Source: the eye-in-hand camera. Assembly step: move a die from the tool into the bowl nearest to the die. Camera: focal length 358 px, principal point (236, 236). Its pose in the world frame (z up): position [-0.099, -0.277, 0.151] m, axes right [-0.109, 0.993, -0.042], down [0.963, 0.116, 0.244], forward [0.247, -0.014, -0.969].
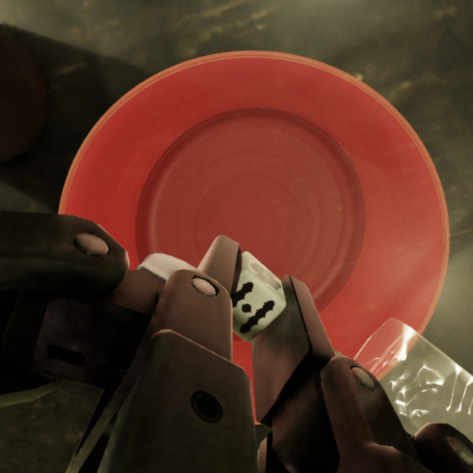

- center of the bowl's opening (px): (248, 261)
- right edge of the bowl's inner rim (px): (443, 268)
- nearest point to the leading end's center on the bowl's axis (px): (248, 264)
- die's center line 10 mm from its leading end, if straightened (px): (246, 297)
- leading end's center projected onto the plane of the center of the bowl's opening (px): (247, 281)

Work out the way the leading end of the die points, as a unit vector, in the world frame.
[-0.03, -0.02, -1.00]

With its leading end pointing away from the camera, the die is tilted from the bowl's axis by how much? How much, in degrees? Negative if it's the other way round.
-2

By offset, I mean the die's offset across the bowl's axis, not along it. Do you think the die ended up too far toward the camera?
No

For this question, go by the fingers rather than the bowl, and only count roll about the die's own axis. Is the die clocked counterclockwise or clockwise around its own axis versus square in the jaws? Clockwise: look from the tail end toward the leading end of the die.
clockwise

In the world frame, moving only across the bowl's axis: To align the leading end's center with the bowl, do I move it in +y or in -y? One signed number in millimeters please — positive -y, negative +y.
0

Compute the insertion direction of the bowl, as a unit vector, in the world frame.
[0.00, 0.00, -1.00]
